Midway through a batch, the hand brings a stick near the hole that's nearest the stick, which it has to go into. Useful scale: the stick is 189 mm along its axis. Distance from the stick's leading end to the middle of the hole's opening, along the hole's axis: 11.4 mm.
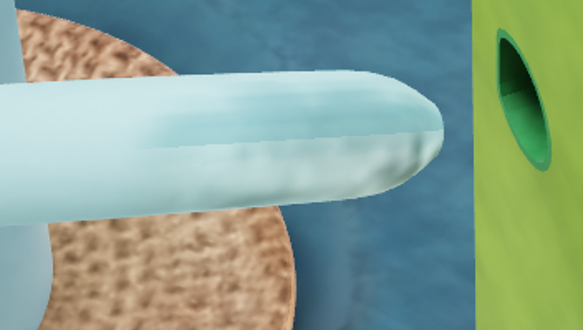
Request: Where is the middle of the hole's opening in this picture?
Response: (520, 100)
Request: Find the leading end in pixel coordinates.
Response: (429, 129)
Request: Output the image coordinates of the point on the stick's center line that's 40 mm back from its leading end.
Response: (107, 148)
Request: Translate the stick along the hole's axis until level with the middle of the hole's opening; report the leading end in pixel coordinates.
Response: (518, 99)
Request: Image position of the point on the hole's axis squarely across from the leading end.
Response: (430, 130)
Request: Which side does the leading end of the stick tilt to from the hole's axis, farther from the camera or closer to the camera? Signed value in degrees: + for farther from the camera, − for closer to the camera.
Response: 18
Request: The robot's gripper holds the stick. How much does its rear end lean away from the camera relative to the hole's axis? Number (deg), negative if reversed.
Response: -18
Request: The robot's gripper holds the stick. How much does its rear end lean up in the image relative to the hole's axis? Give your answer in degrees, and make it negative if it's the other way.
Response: 13
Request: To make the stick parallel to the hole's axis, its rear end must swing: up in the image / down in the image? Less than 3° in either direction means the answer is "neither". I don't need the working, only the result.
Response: down
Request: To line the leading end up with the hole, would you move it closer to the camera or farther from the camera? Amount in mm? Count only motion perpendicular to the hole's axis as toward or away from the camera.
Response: closer, 0.4 mm
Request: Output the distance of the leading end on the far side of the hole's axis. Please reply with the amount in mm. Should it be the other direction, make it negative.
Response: 0.4
